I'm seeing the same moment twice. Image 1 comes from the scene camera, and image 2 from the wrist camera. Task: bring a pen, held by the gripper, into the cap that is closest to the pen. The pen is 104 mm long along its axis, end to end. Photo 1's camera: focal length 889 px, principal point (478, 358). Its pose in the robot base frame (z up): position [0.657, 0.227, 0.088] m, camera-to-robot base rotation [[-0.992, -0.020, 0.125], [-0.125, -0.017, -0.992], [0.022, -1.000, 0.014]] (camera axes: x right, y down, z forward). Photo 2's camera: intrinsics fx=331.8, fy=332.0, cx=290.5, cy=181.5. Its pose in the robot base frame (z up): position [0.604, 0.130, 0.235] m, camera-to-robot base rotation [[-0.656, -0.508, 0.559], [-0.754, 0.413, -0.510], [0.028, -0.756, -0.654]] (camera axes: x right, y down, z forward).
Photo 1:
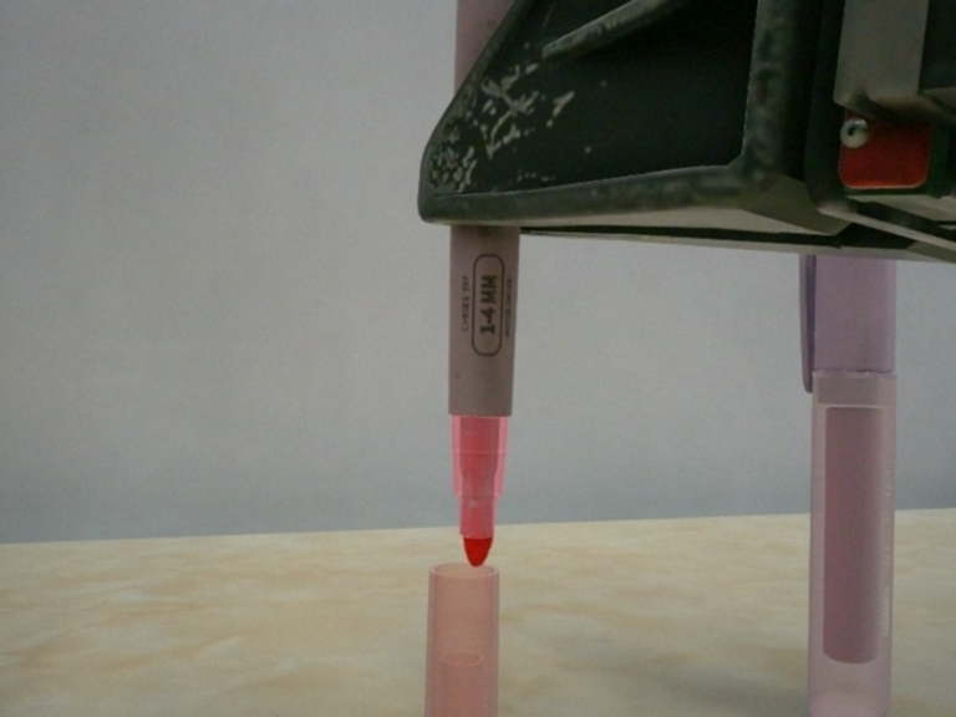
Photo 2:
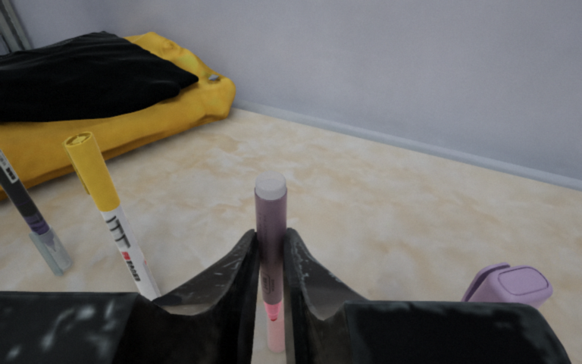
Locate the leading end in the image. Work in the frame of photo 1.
(476, 567)

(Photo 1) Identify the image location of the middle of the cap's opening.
(464, 569)

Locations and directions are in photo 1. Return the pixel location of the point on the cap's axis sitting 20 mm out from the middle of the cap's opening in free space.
(466, 457)

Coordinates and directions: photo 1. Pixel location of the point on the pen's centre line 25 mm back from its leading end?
(480, 422)

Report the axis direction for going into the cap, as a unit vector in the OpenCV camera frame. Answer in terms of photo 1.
[-0.02, 1.00, -0.01]

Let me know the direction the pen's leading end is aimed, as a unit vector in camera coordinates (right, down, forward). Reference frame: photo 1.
[-0.03, 1.00, -0.01]

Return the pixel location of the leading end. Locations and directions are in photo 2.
(273, 319)

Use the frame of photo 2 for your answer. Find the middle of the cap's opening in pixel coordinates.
(277, 311)

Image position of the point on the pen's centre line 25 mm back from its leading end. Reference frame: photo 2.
(272, 296)

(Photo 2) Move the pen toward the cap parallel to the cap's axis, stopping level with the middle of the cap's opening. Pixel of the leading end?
(273, 320)

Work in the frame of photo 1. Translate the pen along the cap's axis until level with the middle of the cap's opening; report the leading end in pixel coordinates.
(475, 577)

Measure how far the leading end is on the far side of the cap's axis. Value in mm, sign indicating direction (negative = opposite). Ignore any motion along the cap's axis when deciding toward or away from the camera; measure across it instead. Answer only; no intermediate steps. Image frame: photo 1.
-5.9

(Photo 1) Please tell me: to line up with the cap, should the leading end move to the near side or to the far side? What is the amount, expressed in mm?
5.9 mm to the far side

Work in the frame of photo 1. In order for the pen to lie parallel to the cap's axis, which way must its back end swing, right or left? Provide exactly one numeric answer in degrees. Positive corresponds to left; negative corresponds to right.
0

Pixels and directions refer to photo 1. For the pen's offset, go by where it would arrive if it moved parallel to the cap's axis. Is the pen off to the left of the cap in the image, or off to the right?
It's off to the right.

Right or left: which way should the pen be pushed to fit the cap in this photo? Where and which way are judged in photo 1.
It should be pushed to the left.
